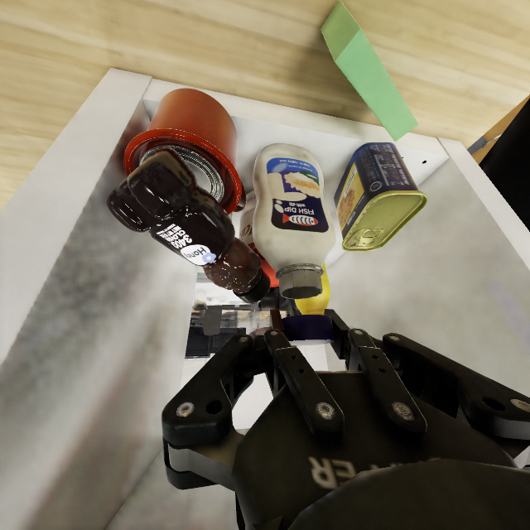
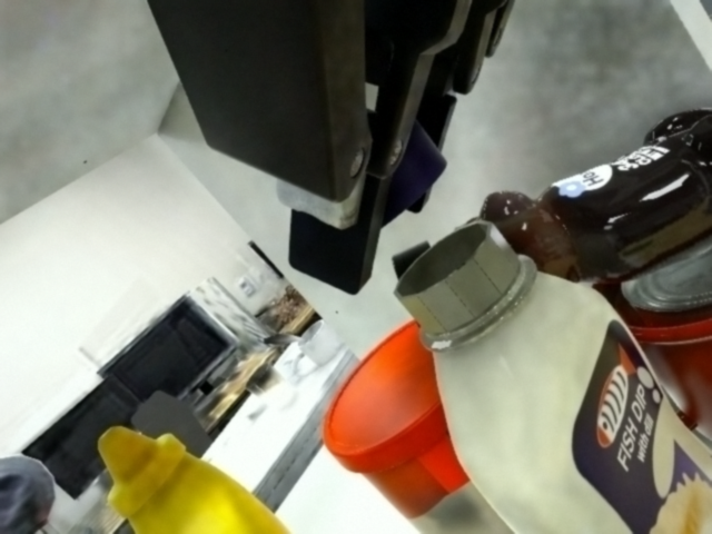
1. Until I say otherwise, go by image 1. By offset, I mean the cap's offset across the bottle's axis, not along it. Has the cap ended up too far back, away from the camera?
Yes
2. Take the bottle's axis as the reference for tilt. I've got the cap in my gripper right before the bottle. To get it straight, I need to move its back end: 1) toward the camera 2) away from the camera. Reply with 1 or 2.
2
